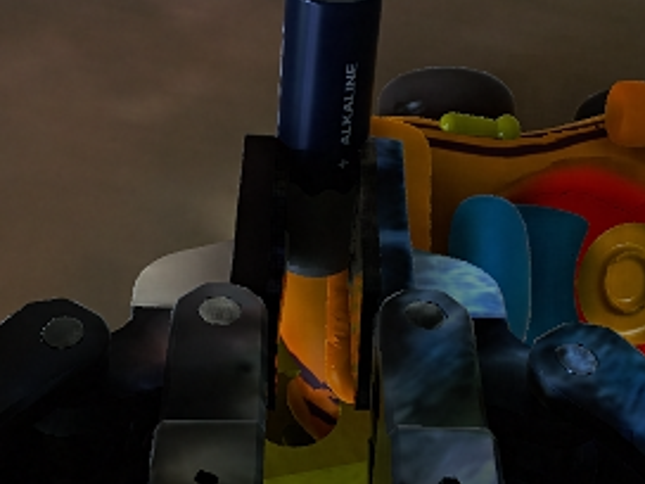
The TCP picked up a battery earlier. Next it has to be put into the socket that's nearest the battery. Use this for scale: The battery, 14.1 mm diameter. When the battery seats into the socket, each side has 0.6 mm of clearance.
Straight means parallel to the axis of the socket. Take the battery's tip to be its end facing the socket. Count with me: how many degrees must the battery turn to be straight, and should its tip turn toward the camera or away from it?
8.0 degrees, away from the camera.
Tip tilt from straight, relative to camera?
8.0° toward the camera.
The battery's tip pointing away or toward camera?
toward
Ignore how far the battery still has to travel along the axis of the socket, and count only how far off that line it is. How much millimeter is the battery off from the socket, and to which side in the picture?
2 mm to the right
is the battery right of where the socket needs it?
yes
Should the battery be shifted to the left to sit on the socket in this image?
Yes
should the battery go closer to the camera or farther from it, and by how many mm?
closer to the camera, 10 mm
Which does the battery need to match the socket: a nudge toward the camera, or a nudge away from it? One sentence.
It needs a nudge toward the camera.
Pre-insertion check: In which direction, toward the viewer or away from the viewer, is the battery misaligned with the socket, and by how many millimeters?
Away from the viewer, 10 mm
